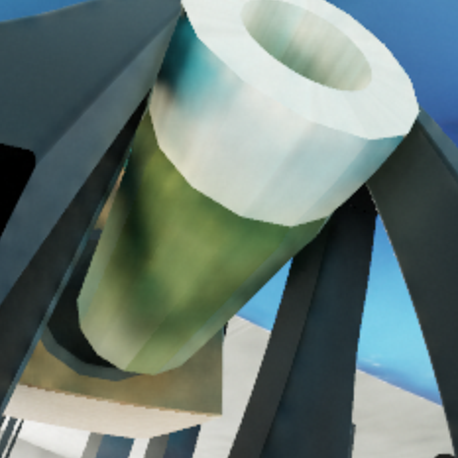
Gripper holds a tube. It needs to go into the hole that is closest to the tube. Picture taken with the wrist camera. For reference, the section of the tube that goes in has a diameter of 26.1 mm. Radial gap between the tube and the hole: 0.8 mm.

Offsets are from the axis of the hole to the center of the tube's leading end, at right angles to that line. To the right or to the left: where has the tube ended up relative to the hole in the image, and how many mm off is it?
To the right, 6.7 mm
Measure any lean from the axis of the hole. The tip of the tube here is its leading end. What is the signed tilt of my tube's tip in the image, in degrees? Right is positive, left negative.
7°
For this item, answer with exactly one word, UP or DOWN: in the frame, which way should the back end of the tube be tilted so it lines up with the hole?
DOWN
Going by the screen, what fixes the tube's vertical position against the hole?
Bring it higher
